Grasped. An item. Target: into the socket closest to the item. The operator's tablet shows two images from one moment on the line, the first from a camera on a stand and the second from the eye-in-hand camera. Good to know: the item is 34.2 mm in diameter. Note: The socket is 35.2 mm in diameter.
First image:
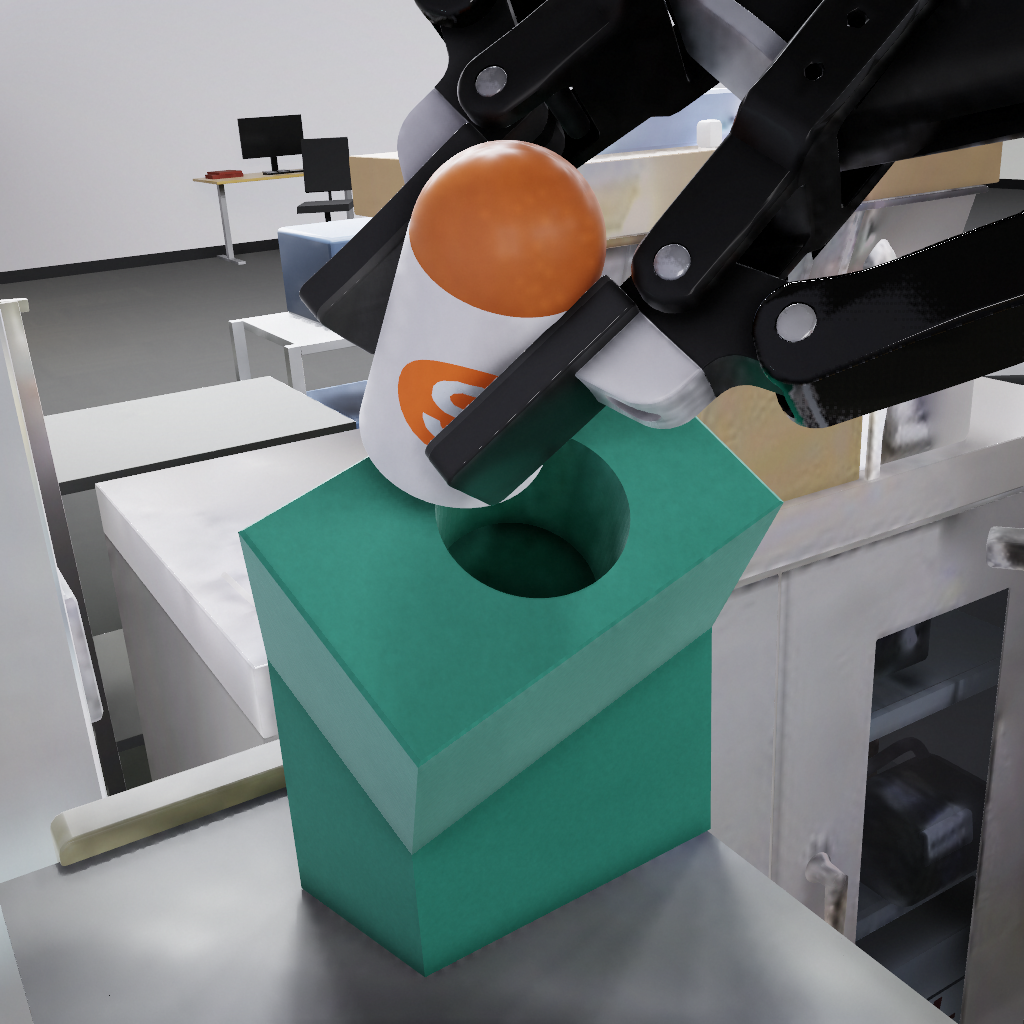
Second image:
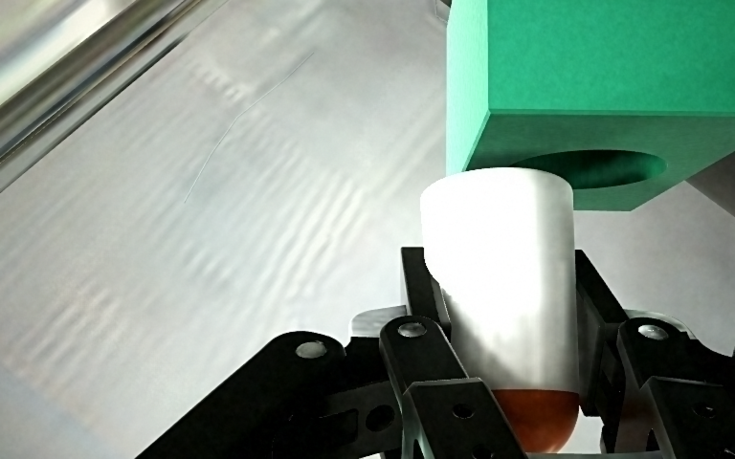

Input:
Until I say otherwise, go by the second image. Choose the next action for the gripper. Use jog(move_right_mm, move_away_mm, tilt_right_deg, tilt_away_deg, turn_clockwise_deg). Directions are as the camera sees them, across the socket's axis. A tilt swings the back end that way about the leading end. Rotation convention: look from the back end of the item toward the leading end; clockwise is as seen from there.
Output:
jog(19.5, 0.4, -3, 8, 0)
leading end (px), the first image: (453, 432)
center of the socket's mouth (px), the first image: (533, 510)
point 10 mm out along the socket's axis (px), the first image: (539, 480)
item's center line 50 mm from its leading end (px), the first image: (514, 219)
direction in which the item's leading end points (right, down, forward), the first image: [-0.22, 0.56, 0.80]
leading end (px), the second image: (495, 195)
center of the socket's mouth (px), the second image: (583, 171)
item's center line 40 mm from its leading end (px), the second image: (505, 371)
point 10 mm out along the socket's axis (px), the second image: (584, 215)
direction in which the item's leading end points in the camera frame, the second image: [0.00, -0.95, 0.31]
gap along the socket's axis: 4.9 mm
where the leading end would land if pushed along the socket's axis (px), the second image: (494, 174)
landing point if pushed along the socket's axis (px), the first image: (452, 447)
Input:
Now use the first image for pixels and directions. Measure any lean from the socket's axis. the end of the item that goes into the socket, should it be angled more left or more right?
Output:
right
